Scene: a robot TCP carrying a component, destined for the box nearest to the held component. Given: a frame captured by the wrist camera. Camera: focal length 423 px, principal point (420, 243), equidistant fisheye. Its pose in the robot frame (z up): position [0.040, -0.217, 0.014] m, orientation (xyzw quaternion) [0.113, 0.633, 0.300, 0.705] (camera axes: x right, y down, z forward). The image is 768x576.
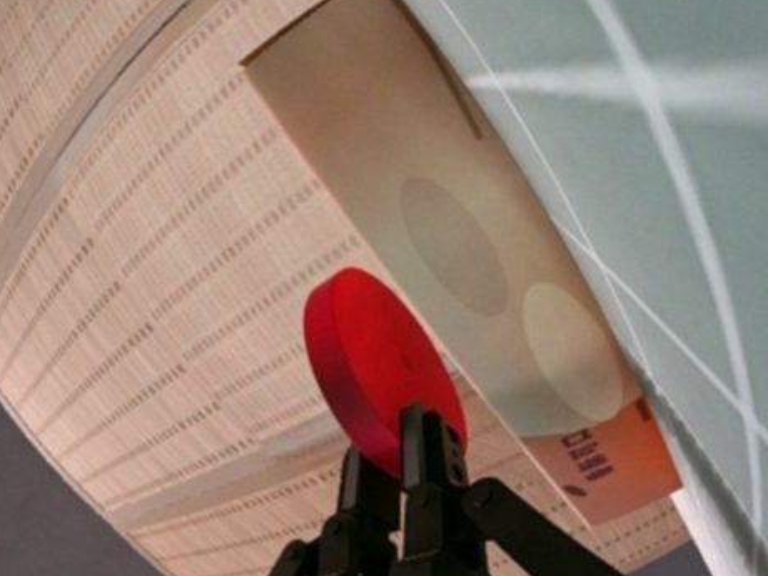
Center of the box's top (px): (457, 317)
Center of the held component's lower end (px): (407, 363)
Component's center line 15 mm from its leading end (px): (379, 378)
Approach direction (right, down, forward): [0.82, -0.54, -0.17]
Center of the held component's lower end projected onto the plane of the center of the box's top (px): (466, 329)
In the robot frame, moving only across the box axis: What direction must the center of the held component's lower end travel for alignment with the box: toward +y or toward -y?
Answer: -y
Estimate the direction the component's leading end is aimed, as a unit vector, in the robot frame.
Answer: [-0.01, 0.00, -1.00]
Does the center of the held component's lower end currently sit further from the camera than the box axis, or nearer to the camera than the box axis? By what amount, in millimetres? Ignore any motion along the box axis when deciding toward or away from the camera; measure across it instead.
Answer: Can't tell exactly from this view: probably between 0.0 mm and 15.0 mm further. I'd look again from closer, or from another side.
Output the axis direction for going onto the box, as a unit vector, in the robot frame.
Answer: [0.00, 0.00, -1.00]
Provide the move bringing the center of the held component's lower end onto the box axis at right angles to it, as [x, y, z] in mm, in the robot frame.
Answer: [-1.0, -7.3, 0.0]
